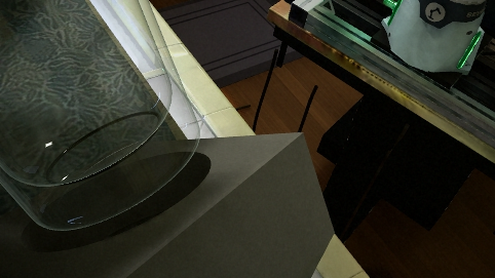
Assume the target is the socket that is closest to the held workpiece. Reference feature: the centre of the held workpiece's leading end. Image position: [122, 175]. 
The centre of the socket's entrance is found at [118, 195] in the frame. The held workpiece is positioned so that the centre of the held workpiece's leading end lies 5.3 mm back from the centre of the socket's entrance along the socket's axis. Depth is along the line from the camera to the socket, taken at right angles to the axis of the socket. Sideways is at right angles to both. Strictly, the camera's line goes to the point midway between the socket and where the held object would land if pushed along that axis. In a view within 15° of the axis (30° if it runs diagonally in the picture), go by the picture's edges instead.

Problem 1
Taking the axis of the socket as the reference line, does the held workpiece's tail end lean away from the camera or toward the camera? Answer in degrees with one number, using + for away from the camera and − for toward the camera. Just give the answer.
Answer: -5
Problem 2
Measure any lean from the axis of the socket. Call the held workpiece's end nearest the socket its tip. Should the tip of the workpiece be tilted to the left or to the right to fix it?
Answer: The tip should be tilted to the left.
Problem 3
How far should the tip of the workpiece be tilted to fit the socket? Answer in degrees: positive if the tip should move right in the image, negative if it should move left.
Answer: -7°
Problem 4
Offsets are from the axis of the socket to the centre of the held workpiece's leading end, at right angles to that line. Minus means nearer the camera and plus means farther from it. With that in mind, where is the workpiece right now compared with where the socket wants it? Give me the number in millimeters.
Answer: +3.0 mm
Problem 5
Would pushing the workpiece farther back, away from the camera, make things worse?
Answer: Yes
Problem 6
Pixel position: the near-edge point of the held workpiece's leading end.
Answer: [138, 207]
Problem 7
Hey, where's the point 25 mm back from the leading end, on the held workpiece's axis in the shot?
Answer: [84, 115]
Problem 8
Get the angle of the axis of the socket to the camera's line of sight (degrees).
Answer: 72°
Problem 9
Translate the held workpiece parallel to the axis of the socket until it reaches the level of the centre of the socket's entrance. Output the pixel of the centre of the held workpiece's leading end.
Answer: [127, 188]
